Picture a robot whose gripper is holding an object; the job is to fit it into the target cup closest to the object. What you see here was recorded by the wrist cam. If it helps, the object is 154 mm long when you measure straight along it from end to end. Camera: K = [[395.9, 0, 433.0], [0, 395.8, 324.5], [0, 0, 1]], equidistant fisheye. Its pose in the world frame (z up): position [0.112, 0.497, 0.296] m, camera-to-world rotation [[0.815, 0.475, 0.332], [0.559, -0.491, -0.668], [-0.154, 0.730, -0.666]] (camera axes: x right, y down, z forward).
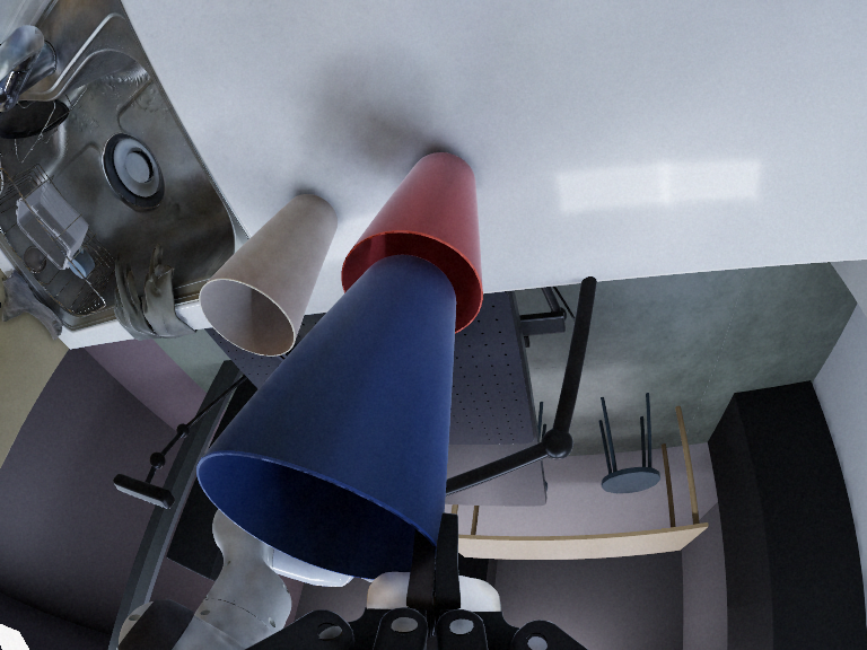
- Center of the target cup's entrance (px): [410, 291]
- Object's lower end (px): [408, 296]
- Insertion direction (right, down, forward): [0.15, -0.73, 0.67]
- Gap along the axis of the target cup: 5.8 mm
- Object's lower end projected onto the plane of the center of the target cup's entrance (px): [410, 290]
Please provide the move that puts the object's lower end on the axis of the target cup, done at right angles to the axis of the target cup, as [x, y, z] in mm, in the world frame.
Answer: [0.4, -0.3, 0.0]
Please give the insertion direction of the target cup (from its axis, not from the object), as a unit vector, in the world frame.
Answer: [0.00, 0.00, -1.00]
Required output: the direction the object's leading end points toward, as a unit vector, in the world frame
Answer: [0.13, -0.15, -0.98]
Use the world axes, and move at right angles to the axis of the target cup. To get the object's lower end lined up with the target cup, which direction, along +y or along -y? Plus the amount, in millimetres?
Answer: 0.3 mm -y
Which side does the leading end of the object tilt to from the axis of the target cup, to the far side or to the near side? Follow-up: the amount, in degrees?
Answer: 11° to the far side
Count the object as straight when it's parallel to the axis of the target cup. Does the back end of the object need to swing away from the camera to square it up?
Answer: Yes
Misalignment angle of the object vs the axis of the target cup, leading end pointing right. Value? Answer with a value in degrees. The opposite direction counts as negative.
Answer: +4
